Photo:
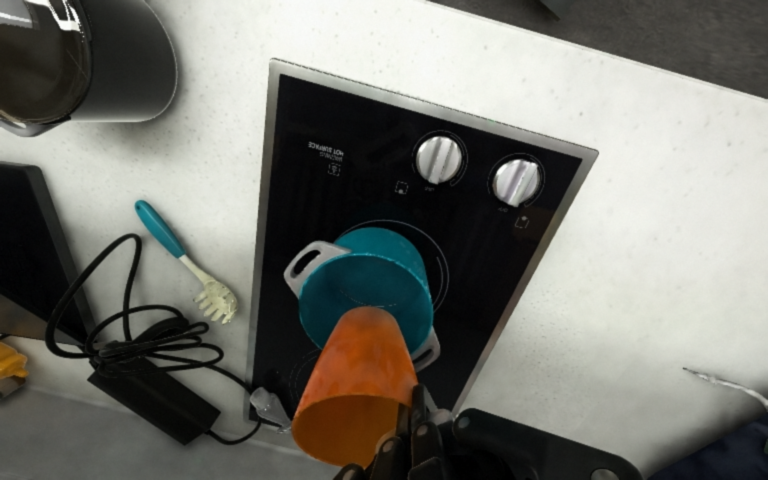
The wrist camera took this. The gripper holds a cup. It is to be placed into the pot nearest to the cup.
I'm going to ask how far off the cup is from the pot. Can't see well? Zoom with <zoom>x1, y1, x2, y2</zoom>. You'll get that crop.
<zoom>260, 190, 550, 480</zoom>
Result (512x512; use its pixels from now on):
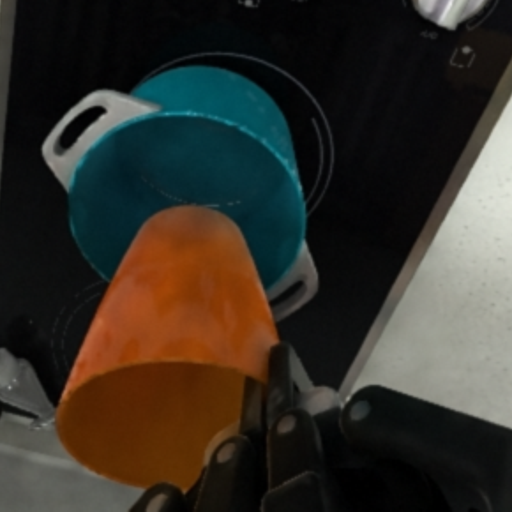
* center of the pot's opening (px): (184, 221)
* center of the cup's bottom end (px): (190, 245)
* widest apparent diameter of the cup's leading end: 108 px
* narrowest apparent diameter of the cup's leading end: 78 px
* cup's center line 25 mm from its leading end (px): (187, 290)
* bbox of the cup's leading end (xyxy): [136, 203, 244, 282]
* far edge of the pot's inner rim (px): (166, 306)
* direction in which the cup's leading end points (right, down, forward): [0.00, -0.47, 0.88]
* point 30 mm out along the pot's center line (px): (174, 266)
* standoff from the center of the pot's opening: 6 mm
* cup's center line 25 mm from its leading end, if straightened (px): (182, 285)
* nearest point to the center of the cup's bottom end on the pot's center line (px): (182, 228)

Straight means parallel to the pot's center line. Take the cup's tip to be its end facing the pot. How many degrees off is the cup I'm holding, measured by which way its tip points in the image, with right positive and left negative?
-6°

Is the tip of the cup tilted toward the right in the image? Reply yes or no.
no

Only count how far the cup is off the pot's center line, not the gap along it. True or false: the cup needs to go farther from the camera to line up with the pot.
False

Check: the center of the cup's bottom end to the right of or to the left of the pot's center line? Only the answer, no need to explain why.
right

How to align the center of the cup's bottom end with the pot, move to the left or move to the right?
left

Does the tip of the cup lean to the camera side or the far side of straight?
It leans to the camera side, by 6°.
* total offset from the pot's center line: 10 mm
